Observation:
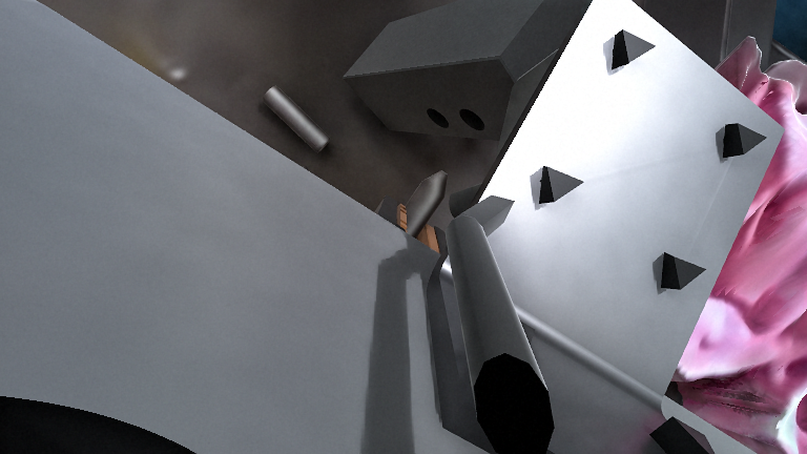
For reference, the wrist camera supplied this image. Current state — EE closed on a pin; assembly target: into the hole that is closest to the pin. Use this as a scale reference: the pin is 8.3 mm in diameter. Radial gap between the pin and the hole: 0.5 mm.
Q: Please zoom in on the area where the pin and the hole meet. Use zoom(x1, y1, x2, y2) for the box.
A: zoom(360, 70, 560, 270)
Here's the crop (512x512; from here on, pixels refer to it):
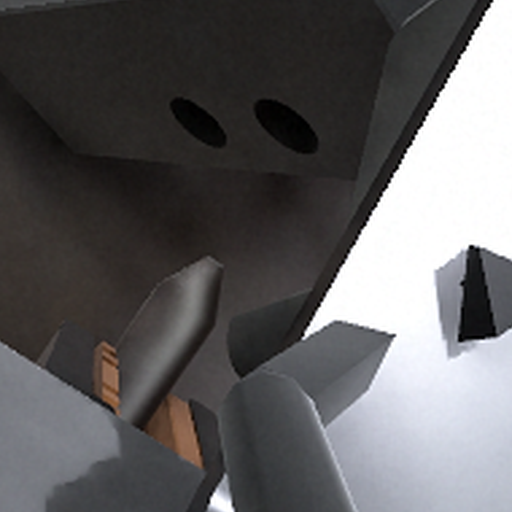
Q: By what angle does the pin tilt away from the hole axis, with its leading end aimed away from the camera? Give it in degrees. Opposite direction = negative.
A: -23
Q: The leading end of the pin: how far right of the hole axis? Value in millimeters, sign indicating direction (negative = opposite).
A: +3
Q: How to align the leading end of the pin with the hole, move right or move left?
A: left
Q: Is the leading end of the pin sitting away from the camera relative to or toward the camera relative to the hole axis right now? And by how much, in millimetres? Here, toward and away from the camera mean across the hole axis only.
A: toward, 1 mm
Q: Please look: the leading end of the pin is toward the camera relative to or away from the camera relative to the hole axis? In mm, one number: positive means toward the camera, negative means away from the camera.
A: +1
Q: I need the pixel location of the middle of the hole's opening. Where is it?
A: [286, 126]
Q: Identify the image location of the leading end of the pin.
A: [215, 261]
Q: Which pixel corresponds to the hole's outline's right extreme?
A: [317, 151]
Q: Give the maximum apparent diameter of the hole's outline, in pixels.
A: 79 px
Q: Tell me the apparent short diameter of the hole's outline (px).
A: 35 px
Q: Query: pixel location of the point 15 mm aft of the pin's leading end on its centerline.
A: [143, 367]
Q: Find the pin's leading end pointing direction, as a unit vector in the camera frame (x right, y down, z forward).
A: [0.54, -0.80, -0.24]
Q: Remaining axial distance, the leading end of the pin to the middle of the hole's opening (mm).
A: 19 mm
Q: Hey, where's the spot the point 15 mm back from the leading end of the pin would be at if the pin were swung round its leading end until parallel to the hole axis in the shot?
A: [137, 363]
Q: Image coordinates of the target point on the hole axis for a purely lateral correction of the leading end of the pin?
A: [193, 246]
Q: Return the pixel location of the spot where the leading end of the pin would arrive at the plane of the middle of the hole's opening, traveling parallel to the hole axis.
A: [308, 141]
